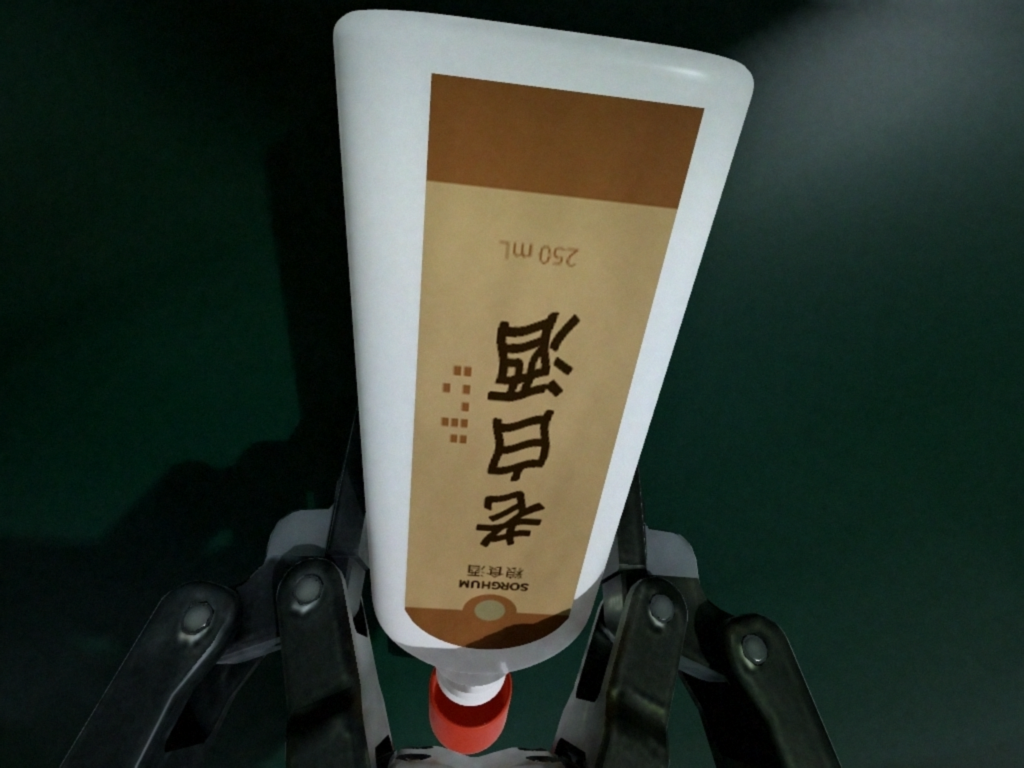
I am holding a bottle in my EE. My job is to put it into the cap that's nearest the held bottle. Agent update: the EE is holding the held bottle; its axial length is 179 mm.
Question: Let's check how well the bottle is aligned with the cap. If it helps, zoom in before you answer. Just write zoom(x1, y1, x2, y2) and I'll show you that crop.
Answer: zoom(290, 408, 650, 768)
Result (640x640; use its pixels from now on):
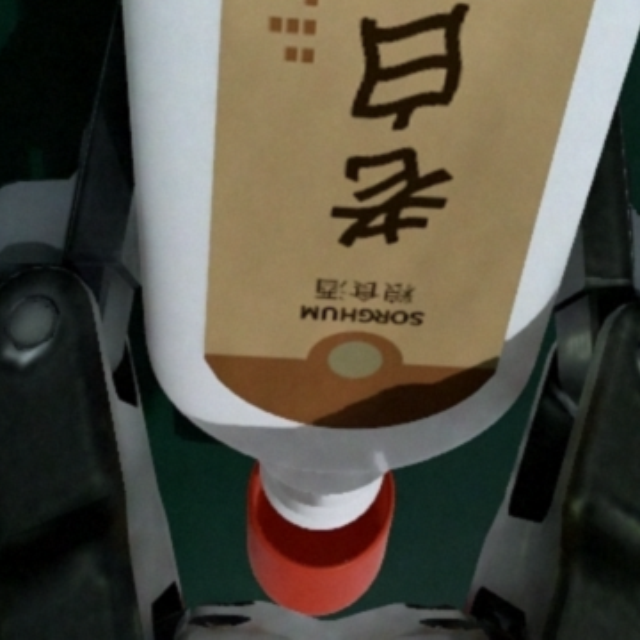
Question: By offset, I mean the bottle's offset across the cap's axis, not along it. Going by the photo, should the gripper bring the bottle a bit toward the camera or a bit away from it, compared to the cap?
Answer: A bit toward the camera, 2 mm.
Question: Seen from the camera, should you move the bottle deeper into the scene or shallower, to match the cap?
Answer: Shallower
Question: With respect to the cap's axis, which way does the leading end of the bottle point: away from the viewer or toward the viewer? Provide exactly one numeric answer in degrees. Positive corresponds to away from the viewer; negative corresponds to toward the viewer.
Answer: 2
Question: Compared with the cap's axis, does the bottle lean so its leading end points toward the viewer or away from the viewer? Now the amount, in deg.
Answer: 2° away
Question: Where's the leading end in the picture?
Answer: (321, 466)
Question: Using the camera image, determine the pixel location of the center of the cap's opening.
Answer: (322, 489)
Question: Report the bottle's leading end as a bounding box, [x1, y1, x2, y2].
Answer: [261, 408, 381, 533]
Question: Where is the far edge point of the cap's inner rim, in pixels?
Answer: (329, 423)
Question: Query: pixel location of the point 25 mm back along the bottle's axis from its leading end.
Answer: (330, 392)
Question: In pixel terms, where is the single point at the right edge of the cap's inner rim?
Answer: (389, 495)
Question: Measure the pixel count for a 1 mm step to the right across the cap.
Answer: 5.1
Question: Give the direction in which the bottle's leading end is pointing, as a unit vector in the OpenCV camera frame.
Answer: [-0.11, 0.86, 0.50]
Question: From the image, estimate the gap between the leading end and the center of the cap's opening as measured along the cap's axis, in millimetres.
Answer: 3
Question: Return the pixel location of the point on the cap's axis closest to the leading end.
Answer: (323, 479)
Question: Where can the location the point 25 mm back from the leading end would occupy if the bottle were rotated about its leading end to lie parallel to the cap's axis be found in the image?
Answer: (330, 388)
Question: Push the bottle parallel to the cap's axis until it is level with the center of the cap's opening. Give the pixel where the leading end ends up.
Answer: (320, 476)
